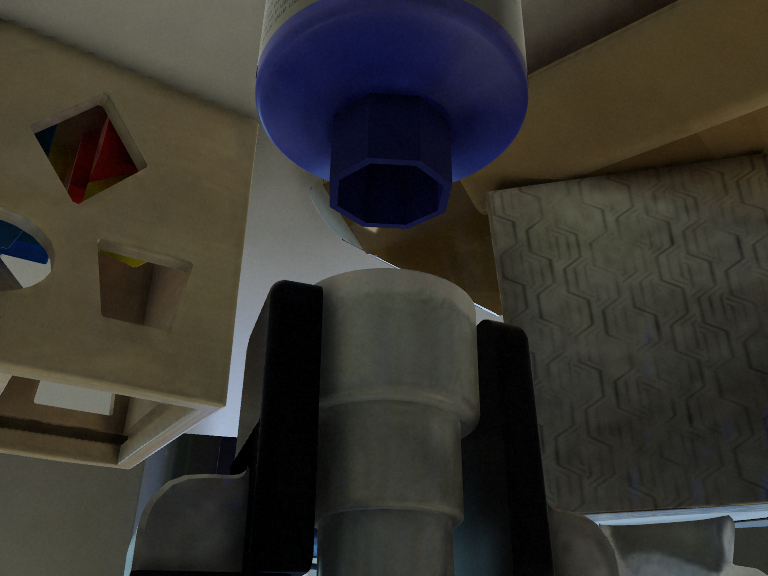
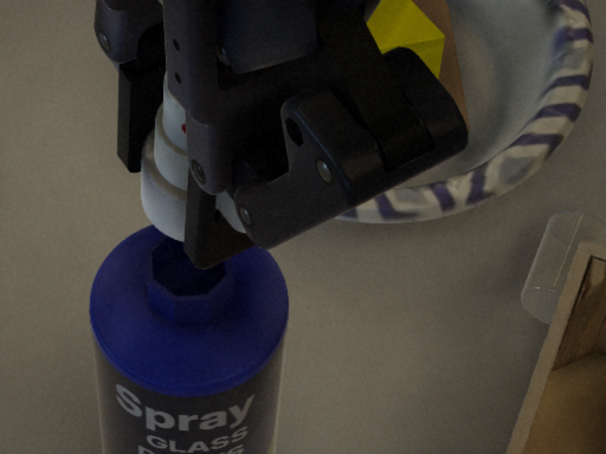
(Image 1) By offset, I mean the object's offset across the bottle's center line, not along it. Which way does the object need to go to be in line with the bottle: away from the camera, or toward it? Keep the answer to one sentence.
It needs to go away from the camera.
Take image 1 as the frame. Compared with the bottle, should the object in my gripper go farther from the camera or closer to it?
It should go farther from the camera.
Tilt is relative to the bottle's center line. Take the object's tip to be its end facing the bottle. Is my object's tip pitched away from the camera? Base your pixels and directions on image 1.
Yes.
